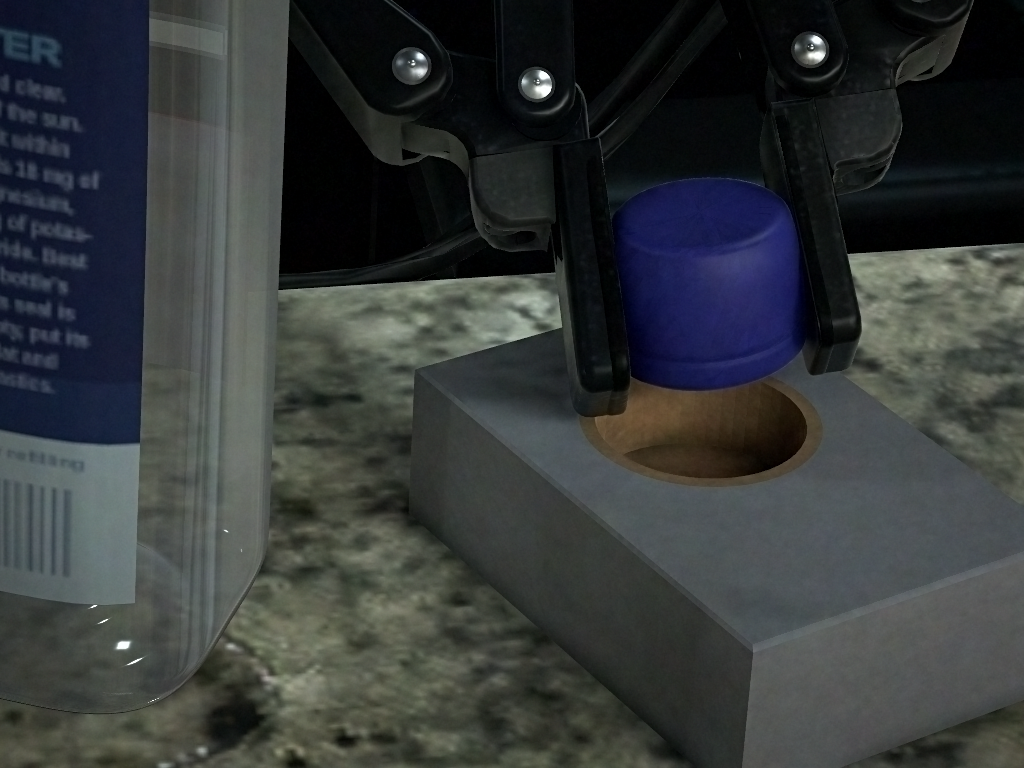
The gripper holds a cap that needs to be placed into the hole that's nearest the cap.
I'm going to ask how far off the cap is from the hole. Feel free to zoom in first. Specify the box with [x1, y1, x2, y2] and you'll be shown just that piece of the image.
[410, 50, 870, 510]
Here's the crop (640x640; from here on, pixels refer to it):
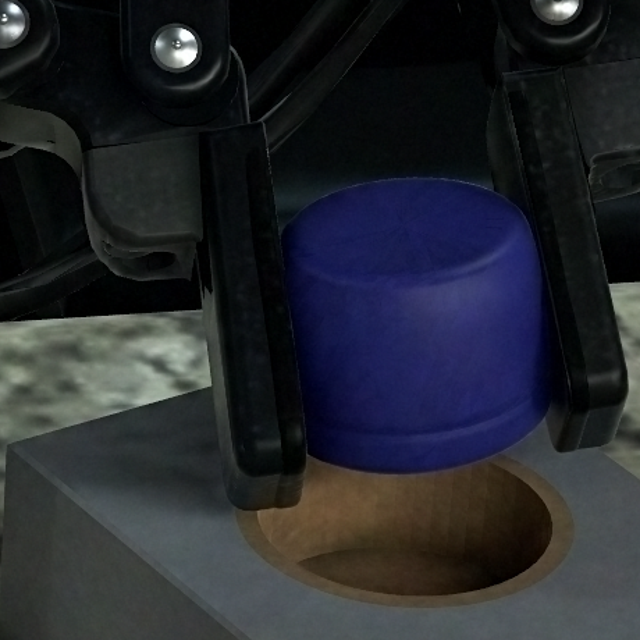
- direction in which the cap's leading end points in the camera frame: [0.10, 0.86, 0.49]
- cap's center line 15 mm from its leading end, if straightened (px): (425, 294)

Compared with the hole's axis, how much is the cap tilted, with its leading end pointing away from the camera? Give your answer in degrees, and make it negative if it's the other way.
0

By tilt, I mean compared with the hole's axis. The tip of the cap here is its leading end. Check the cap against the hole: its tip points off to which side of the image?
Right
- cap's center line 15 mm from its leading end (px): (404, 294)
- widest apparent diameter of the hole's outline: 296 px
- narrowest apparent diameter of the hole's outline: 151 px
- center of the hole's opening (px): (405, 517)
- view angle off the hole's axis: 59 deg
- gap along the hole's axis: 13.2 mm
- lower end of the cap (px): (414, 415)
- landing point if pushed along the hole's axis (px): (405, 518)
